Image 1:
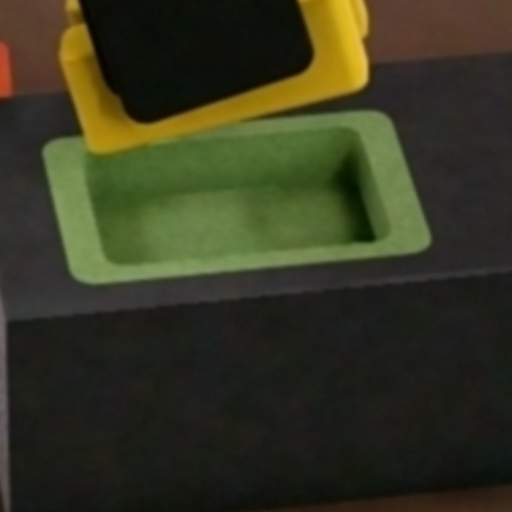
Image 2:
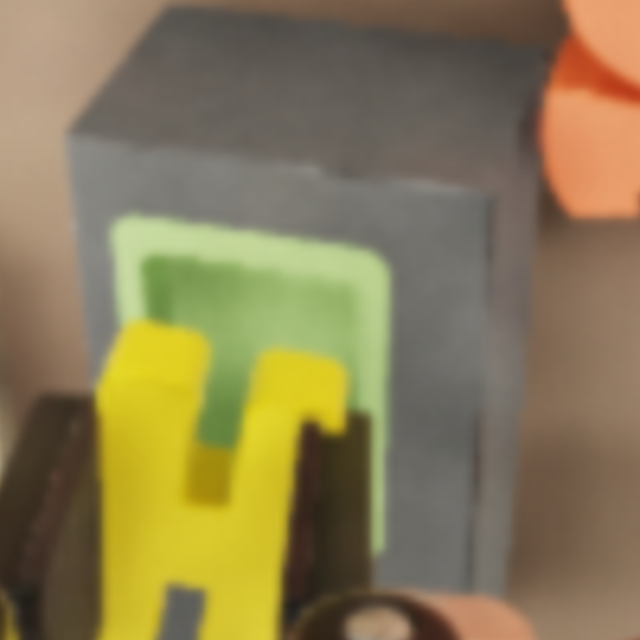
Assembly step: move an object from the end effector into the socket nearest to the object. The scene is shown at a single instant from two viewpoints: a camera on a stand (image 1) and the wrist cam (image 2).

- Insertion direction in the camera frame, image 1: [-0.03, 0.84, 0.54]
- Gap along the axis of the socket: 15.2 mm
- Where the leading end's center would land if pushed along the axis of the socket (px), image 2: (254, 392)
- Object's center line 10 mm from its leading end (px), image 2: (197, 533)
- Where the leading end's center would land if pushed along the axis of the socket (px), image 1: (230, 194)
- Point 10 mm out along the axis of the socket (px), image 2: (223, 455)
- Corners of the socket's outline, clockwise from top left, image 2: (139, 250), (360, 283), (357, 530), (159, 493)
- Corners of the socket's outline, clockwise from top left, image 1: (77, 150), (357, 125), (395, 239), (106, 267)
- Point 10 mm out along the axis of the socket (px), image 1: (235, 122)
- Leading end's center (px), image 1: (231, 84)
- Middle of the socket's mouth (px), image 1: (234, 194)
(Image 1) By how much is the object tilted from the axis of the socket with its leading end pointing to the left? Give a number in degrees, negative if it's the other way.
-16
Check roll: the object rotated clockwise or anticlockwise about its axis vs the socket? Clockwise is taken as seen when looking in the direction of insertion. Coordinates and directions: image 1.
Clockwise
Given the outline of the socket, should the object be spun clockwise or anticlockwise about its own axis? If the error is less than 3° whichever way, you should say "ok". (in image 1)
Anticlockwise
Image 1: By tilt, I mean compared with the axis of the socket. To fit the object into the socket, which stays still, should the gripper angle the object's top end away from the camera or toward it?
Angle the top end 10 degrees toward the camera.
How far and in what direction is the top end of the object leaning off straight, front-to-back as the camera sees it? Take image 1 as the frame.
10° away from the camera
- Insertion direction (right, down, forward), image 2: [0.31, -0.59, 0.75]
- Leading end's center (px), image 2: (208, 484)
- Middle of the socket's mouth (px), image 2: (252, 395)
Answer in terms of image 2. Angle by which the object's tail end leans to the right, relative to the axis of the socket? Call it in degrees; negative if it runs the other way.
6
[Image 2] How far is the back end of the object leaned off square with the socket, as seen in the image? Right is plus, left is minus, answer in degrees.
6°
